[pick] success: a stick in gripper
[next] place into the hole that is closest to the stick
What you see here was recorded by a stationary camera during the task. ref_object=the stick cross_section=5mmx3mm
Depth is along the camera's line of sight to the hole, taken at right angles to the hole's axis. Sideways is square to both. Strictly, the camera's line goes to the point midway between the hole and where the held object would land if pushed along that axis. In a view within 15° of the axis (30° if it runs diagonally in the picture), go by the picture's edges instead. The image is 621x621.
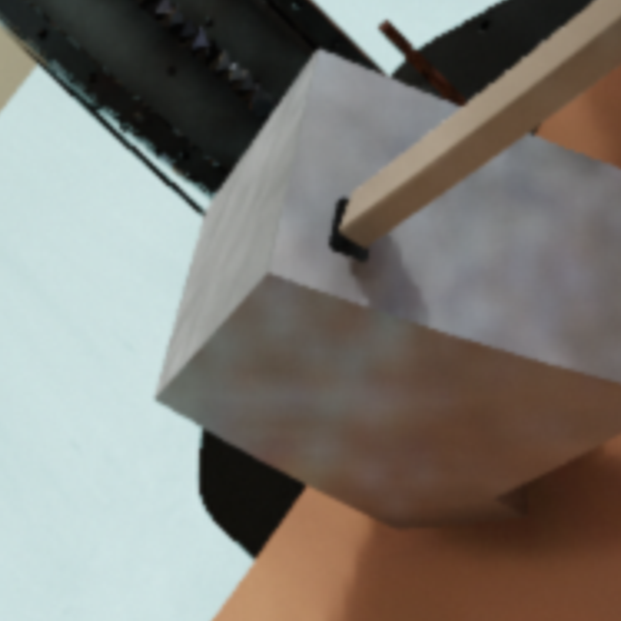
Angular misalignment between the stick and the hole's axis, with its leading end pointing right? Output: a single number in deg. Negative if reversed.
-7.3

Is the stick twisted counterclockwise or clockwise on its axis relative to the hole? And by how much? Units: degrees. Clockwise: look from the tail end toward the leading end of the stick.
Clockwise, 8.3°

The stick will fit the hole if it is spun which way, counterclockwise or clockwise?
counterclockwise

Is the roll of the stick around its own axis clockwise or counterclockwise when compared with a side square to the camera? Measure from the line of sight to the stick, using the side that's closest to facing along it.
Counterclockwise
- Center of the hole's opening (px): (352, 228)
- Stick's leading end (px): (359, 218)
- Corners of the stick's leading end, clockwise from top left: (353, 188), (380, 206), (366, 249), (338, 232)
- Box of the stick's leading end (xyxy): [338, 188, 380, 249]

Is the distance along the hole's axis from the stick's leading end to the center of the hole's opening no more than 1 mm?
Yes
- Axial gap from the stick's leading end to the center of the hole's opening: 0.5 mm
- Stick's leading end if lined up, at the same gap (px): (355, 226)
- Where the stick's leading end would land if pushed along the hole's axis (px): (357, 221)
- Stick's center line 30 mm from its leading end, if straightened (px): (540, 21)
